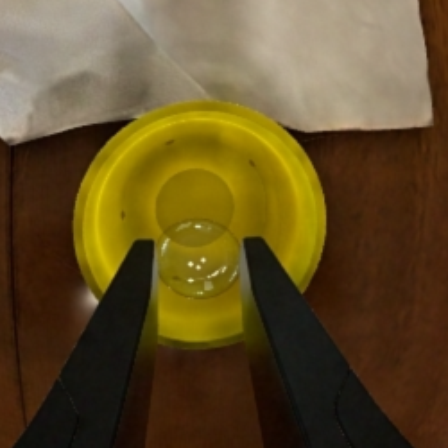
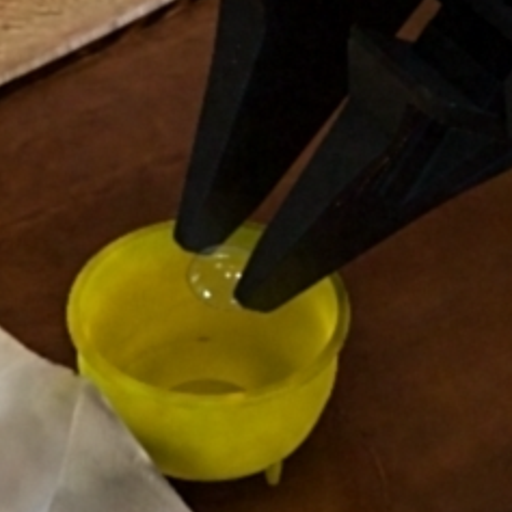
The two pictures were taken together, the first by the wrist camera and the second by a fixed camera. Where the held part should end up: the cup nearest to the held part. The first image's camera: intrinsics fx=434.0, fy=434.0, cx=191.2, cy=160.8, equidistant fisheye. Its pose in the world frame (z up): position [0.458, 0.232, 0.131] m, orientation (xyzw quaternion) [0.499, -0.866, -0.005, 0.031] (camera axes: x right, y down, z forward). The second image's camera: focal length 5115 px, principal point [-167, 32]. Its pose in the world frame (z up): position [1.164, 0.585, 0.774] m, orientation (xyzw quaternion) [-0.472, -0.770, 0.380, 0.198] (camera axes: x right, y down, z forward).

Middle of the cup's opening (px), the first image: [202, 232]
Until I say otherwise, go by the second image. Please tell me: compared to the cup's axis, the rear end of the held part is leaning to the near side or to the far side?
Far side
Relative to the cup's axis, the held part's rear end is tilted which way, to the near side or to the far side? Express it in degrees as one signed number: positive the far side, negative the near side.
+6.7
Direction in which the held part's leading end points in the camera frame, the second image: [-0.08, 0.84, 0.54]
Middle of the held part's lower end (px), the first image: [197, 254]
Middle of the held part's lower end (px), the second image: [227, 289]
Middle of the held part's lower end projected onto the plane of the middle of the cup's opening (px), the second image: [227, 302]
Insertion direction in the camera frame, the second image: [0.05, 0.77, 0.63]
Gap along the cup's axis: 0.37 cm
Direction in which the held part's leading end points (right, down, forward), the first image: [-0.07, -0.21, 0.98]
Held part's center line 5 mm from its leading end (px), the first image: [199, 264]
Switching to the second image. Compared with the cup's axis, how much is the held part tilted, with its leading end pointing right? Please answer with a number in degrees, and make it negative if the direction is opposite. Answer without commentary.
-7.2
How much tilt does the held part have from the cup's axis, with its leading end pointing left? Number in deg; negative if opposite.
+7.2
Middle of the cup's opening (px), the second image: [208, 306]
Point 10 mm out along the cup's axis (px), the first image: [206, 241]
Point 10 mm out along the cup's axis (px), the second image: [207, 272]
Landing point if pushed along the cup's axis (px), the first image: [196, 250]
